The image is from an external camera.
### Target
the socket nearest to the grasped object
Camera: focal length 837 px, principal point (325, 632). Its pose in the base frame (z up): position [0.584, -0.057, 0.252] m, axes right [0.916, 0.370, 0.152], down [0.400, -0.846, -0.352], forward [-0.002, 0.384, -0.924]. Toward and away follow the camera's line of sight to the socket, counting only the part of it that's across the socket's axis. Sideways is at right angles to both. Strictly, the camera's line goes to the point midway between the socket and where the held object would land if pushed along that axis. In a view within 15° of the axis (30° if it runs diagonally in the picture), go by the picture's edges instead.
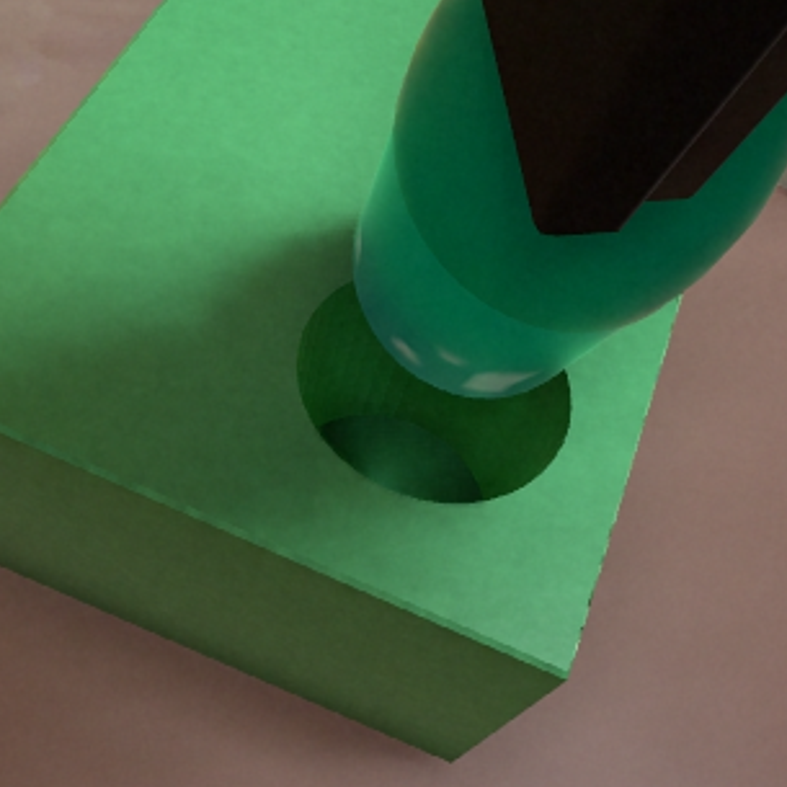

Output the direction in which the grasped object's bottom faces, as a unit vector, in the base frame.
[-0.15, 0.25, -0.96]
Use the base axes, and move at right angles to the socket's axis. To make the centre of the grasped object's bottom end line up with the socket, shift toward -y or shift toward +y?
-y
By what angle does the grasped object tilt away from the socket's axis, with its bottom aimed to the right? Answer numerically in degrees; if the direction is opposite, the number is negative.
-9
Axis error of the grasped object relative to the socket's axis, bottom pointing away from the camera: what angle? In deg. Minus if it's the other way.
15
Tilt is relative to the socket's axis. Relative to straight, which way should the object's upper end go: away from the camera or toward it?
Its upper end should go away from the camera.
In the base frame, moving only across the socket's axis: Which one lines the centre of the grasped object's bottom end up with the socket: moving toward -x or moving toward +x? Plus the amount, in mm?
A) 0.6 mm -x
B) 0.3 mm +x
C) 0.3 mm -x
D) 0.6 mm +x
D
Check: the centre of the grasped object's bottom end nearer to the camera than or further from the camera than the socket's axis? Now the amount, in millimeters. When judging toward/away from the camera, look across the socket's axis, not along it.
further, 8.9 mm
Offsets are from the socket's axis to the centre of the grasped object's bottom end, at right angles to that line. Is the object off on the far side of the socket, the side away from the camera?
Yes
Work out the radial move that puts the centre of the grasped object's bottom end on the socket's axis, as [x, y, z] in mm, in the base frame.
[0.6, -8.9, 0.0]
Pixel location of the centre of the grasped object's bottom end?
(473, 277)
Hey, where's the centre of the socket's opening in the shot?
(436, 378)
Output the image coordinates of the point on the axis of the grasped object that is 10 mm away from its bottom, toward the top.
(519, 218)
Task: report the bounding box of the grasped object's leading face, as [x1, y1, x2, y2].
[350, 154, 589, 401]
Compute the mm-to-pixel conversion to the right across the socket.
10.7
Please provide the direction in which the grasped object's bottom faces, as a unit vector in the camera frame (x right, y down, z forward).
[-0.20, 0.07, 0.98]
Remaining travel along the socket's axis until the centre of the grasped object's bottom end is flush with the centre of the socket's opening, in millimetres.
4.3 mm
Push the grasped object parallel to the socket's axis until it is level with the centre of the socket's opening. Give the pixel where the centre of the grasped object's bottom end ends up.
(460, 309)
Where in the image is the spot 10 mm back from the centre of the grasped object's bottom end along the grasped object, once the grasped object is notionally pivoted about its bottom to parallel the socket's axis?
(512, 186)
